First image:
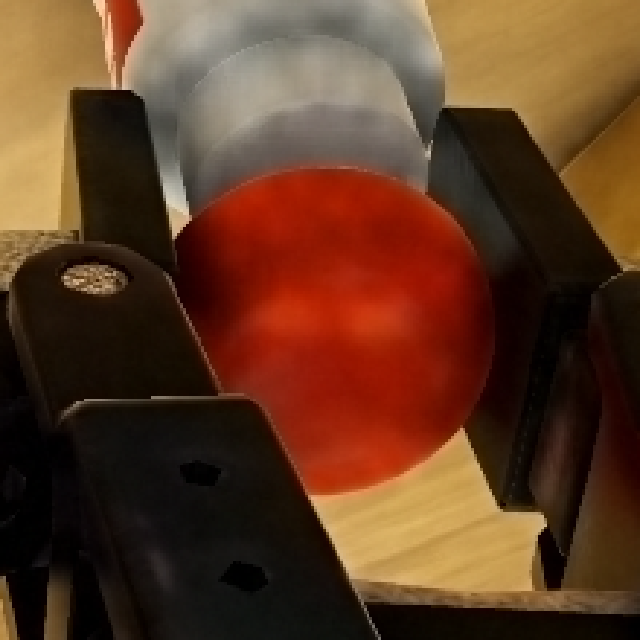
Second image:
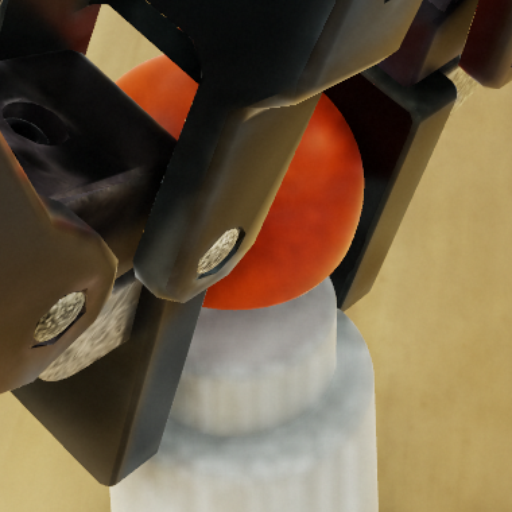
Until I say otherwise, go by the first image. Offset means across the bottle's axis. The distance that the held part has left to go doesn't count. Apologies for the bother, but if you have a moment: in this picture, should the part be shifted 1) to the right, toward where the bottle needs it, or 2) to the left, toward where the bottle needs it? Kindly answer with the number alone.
1
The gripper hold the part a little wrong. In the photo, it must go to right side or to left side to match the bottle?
Right side
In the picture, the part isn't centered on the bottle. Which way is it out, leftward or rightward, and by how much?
Leftward, 2.6 mm
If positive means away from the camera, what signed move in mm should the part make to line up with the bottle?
-2.9 mm
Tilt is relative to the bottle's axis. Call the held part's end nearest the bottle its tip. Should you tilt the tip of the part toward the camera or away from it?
toward
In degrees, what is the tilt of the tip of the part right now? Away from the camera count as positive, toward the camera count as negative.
+15°
